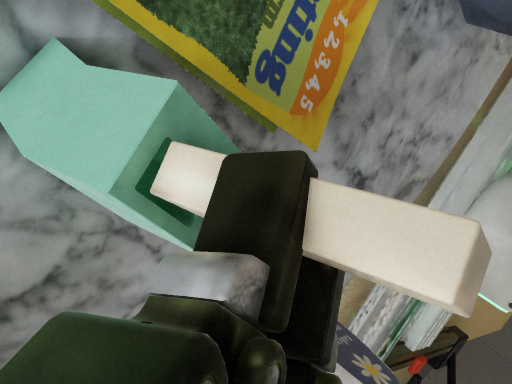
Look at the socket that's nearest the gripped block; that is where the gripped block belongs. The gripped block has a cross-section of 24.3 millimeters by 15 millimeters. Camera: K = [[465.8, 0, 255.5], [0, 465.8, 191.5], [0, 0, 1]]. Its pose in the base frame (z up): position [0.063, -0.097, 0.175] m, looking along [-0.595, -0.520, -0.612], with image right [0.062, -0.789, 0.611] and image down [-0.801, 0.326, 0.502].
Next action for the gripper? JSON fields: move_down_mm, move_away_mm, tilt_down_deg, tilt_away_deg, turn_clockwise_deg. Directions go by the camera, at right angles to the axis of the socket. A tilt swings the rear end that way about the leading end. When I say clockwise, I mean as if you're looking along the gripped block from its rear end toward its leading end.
{"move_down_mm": 1.9, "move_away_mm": -0.1, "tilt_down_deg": 1, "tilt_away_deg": -1, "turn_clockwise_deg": 9}
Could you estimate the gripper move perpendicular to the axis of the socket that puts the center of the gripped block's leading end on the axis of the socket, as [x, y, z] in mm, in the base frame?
[-1.4, 1.1, 0.5]
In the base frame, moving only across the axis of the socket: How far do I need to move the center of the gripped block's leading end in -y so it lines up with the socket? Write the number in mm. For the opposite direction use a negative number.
-1
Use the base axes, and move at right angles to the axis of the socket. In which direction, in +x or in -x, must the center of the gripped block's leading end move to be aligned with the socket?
-x
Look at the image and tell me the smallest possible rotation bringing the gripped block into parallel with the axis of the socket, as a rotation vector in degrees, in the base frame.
[-2, 0, 0]
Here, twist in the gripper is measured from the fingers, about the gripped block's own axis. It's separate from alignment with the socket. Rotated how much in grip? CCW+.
+11°
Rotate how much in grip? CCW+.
-11°
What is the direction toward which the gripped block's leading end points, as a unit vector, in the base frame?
[-0.20, 0.24, -0.95]
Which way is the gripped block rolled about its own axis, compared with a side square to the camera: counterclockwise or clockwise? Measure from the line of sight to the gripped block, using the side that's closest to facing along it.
clockwise
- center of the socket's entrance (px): (179,185)
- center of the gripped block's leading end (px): (188,181)
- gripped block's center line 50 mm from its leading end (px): (346,233)
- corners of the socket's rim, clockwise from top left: (167,135), (216,181), (189,228), (133,188)
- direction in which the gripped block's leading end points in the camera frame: [-0.78, -0.24, 0.58]
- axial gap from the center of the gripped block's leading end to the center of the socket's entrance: 3 mm
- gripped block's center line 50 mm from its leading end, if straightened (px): (343,236)
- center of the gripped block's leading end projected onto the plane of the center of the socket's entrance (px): (181,178)
